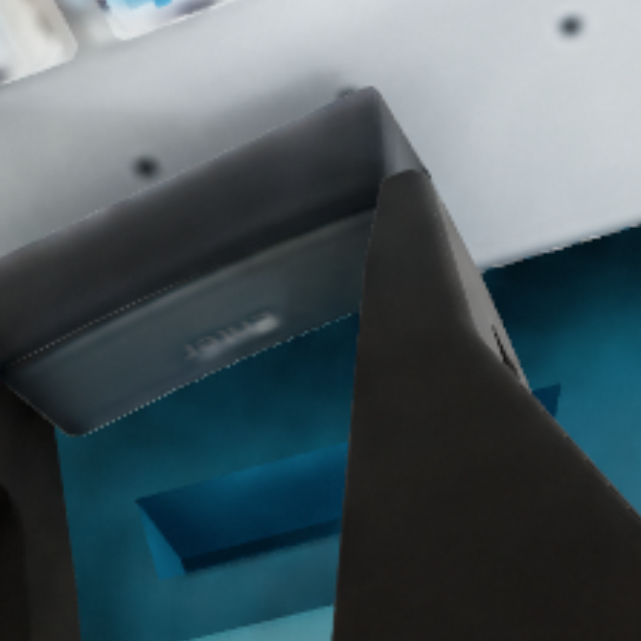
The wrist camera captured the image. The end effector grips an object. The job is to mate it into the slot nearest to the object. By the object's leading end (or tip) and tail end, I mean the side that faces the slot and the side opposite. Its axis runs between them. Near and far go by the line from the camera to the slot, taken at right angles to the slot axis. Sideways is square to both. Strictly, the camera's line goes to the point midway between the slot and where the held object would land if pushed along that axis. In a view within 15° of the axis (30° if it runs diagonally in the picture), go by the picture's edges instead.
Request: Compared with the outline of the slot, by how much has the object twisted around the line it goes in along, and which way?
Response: Anticlockwise, 7°.
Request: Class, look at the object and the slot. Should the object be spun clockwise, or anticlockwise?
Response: clockwise
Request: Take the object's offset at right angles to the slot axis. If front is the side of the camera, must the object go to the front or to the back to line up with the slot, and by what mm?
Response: To the front, 5.9 mm.
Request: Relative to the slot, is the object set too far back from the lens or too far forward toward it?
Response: Too far back from the lens, 5.9 mm.
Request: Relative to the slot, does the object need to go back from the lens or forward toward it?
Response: Forward toward the lens, 5.9 mm.
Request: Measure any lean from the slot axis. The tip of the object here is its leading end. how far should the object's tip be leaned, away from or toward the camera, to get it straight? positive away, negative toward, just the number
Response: -10°
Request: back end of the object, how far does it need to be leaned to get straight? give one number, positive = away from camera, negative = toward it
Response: +10°
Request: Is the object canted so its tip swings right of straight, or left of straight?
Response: Right
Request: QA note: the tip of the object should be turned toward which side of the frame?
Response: Left
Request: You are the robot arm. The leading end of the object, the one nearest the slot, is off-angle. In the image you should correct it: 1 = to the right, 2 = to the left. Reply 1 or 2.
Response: 2
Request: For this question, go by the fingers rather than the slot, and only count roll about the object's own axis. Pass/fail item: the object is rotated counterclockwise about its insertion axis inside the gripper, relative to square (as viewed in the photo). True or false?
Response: True
